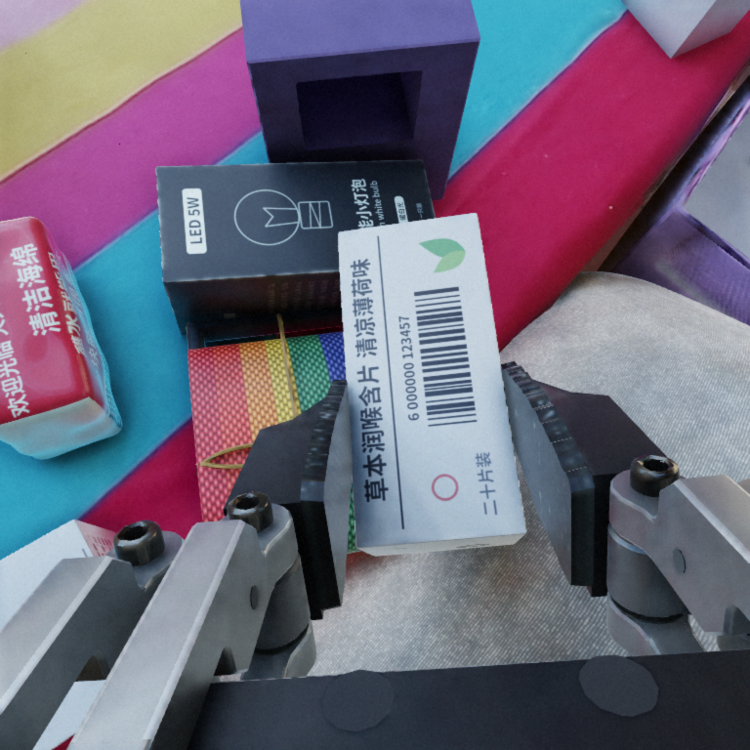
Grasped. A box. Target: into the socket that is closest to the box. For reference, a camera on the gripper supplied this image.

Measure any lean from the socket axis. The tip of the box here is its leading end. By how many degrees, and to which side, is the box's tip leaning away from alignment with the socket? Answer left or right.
4.1 degrees, right

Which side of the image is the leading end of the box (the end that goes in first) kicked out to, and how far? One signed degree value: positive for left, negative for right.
-4.1°

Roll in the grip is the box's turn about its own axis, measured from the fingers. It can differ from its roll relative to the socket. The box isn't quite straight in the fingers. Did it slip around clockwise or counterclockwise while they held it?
It slipped around counterclockwise, 2.8 degrees.

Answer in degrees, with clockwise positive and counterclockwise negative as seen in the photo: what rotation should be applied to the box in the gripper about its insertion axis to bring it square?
+2.8°

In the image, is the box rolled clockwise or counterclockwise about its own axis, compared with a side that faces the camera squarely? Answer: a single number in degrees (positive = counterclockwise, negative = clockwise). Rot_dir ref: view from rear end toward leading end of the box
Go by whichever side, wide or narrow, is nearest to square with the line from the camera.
+1.0

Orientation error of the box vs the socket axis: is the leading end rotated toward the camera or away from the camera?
Away

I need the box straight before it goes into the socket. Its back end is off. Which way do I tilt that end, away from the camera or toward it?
Away from the camera.

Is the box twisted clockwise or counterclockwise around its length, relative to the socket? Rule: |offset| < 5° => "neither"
Counterclockwise

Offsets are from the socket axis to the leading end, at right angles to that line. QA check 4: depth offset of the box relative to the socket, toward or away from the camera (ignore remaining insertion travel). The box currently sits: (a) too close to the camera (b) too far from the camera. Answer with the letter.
a

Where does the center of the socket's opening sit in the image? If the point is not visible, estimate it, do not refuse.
x=359, y=113

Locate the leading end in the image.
x=410, y=250

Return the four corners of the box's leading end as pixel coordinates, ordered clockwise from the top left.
x=337, y=230, x=477, y=210, x=474, y=267, x=354, y=283

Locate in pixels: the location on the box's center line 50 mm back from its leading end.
x=430, y=439

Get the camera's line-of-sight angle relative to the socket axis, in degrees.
48.9°

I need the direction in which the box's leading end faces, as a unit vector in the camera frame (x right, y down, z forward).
[-0.07, -0.93, 0.35]

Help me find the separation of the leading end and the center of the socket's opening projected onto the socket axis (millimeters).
51.8 mm

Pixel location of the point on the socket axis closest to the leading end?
x=386, y=269

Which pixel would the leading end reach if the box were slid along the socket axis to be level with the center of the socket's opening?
x=379, y=88
